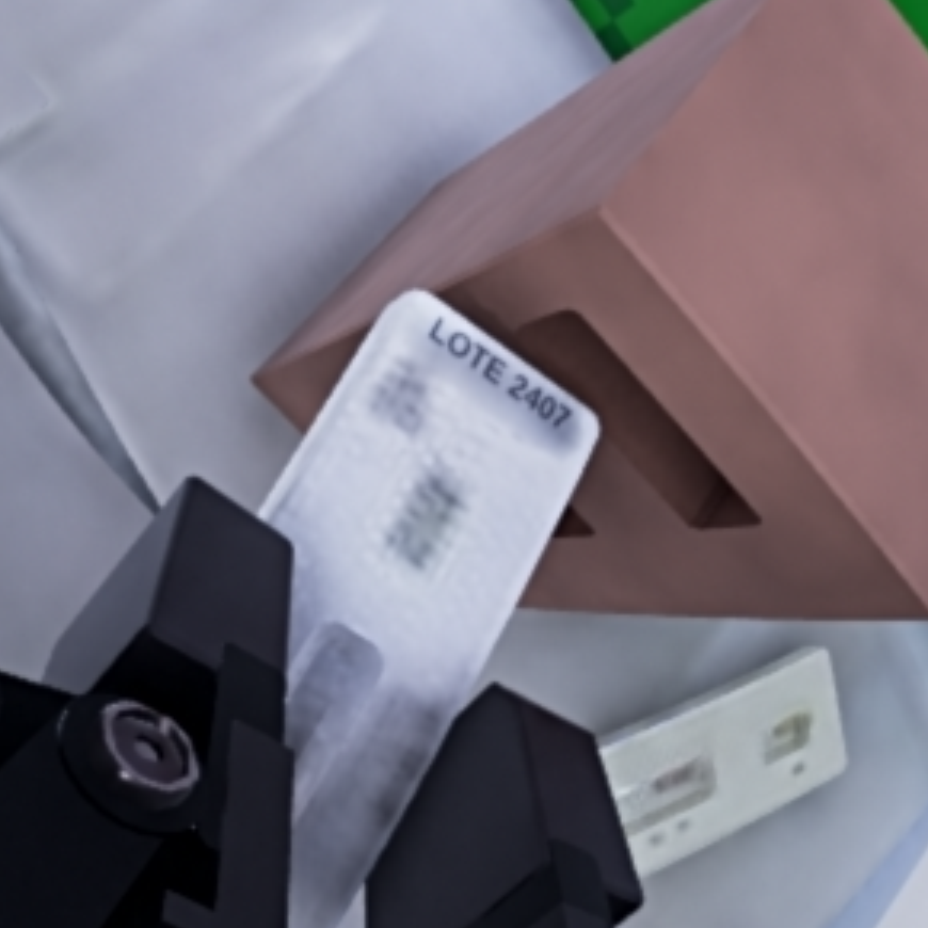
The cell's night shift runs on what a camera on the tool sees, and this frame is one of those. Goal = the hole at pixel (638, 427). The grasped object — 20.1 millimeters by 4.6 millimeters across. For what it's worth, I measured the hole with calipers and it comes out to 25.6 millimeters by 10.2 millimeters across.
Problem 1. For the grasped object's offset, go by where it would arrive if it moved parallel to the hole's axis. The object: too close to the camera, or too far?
Too close
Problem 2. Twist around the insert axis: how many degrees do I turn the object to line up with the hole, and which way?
4°, clockwise
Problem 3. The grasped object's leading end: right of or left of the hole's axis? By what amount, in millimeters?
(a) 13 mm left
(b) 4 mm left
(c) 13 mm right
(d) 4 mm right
a
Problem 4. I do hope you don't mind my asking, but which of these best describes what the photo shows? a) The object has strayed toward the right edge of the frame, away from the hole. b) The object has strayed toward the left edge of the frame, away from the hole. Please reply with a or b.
b
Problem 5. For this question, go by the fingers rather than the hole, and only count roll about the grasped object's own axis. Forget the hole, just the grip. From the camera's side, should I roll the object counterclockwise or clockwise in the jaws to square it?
clockwise
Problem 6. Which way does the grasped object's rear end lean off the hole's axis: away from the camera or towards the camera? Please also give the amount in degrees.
Away, 1°
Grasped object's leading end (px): (501, 358)
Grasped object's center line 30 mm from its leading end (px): (318, 682)
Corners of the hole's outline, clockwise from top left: (508, 329), (573, 305), (767, 525), (692, 530)
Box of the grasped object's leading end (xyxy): [392, 278, 608, 430]
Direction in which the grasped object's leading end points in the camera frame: [0.48, -0.74, 0.46]
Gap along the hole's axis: 3 mm
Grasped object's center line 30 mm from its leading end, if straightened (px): (258, 639)
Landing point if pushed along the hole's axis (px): (525, 329)
